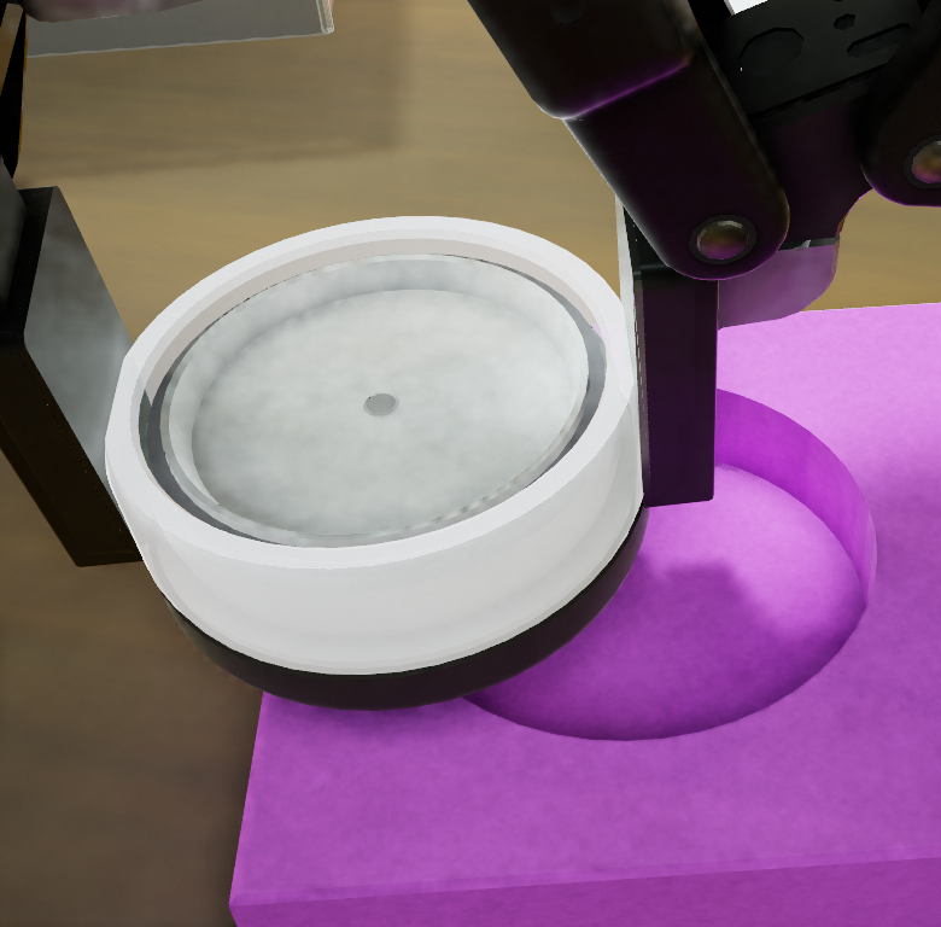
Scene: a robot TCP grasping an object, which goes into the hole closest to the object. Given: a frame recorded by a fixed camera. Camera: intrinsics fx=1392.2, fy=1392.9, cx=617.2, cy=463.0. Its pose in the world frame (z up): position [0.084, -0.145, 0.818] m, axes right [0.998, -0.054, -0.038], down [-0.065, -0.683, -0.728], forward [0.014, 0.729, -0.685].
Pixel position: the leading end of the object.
(408,514)

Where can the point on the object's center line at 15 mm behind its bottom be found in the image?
(385,422)

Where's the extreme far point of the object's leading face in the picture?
(400,359)

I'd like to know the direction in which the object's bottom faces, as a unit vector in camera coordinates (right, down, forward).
[0.06, 0.71, 0.70]

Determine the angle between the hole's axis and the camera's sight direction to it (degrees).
44

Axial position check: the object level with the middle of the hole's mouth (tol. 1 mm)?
No

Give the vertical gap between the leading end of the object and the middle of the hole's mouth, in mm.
6.9

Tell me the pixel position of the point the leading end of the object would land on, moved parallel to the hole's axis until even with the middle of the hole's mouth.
(415,553)

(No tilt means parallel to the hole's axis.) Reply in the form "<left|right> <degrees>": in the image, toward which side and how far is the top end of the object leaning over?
left 2

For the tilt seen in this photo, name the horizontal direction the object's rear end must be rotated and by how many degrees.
Right, 2°

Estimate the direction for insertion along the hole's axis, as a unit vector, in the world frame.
[0.00, 0.00, -1.00]

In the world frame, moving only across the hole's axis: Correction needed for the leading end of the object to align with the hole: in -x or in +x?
+x

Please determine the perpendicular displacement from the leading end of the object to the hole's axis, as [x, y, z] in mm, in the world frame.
[26.2, 0.5, 0.0]

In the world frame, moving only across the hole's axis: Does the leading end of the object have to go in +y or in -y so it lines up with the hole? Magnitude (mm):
0.5 mm +y

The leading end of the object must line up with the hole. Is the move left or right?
Right

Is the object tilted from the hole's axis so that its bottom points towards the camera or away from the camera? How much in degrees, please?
1° away

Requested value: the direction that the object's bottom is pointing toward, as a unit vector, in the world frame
[0.02, 0.02, -1.00]
